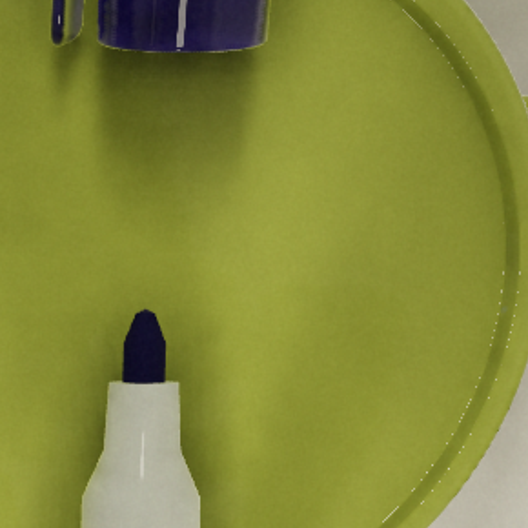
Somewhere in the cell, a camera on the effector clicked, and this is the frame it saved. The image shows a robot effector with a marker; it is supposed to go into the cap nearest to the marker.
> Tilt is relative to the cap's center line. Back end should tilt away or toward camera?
away

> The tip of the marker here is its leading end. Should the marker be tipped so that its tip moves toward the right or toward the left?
Its tip should move toward the right.

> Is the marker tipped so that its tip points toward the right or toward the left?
Its tip points toward the left.

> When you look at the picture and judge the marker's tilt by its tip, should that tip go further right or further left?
The tip should go further right.

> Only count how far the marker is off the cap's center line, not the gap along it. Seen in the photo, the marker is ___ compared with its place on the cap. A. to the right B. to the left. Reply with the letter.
B

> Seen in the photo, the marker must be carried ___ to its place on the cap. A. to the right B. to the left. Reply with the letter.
A

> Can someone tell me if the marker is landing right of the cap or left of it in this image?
It's landing left of it.

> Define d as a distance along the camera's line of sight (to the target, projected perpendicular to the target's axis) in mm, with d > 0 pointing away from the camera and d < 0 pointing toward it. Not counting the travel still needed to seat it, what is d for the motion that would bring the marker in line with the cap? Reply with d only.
-3.9

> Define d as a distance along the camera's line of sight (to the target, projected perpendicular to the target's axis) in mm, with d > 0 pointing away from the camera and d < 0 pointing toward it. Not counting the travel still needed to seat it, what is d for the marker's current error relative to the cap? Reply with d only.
3.9
